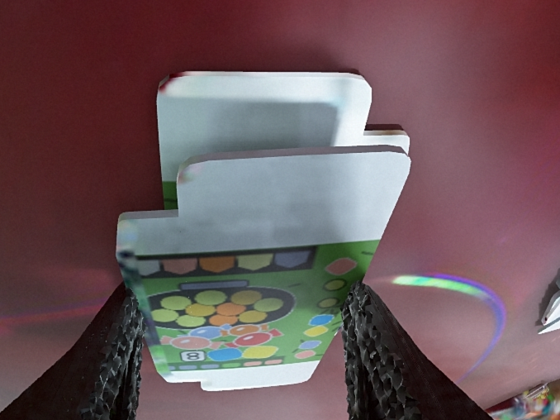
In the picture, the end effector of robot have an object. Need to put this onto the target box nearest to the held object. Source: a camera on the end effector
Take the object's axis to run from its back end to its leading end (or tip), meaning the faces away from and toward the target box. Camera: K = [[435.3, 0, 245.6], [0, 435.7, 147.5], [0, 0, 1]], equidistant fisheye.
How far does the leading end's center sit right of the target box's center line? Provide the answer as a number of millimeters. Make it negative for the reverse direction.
-10.6
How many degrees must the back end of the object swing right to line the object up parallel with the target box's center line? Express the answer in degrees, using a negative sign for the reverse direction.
1
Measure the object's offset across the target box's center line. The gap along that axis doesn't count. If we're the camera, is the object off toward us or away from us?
away from us
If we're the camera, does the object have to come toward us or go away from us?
toward us
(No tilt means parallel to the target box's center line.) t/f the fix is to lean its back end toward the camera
true
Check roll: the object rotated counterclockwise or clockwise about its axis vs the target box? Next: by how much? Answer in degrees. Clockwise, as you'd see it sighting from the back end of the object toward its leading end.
Counterclockwise, 1 degree
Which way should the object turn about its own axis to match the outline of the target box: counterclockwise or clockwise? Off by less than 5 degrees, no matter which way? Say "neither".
neither
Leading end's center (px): (245, 319)
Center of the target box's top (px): (274, 276)
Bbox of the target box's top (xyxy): [156, 75, 410, 369]
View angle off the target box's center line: 55 degrees
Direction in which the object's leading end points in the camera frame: [-0.12, -0.66, 0.74]
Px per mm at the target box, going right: 3.3
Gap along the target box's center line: 10.5 mm
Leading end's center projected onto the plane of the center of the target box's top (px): (241, 290)
